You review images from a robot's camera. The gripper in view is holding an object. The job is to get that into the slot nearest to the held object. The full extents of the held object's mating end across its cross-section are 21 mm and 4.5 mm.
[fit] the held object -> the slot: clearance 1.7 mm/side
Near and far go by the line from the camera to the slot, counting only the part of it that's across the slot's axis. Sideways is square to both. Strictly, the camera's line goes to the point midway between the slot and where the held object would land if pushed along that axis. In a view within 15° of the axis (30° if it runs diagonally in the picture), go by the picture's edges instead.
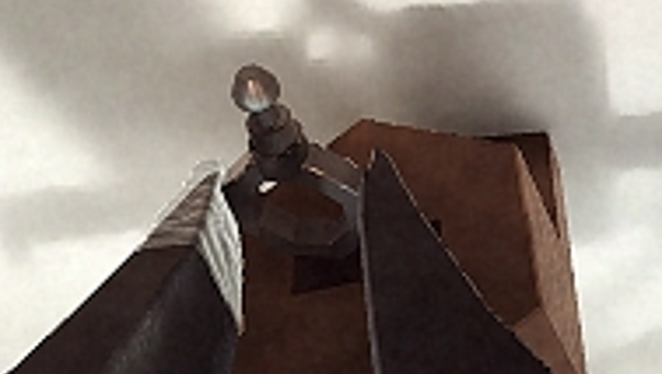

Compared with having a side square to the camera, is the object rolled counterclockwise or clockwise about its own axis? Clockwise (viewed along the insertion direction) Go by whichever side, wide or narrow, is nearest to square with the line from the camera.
clockwise

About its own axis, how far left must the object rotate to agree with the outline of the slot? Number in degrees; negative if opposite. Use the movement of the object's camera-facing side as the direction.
-12.6

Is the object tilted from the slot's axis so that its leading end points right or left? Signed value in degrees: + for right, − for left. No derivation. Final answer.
-9.0

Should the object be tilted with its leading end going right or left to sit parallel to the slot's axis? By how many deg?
9.0° right

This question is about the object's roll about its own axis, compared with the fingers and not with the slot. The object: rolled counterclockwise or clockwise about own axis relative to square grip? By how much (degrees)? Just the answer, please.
13.4° clockwise

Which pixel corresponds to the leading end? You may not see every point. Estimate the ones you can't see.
[320, 244]

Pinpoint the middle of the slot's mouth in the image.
[365, 257]

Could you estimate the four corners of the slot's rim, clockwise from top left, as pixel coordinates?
[293, 253], [440, 218], [444, 262], [291, 296]

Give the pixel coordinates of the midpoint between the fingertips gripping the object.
[299, 182]

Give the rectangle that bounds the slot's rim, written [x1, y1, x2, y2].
[291, 218, 444, 296]

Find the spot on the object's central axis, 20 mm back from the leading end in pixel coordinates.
[284, 158]

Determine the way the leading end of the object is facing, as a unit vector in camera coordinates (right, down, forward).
[0.26, 0.67, 0.70]

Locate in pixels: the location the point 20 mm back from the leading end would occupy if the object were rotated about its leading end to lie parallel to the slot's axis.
[260, 165]

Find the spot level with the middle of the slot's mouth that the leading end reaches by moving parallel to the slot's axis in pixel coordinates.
[339, 270]
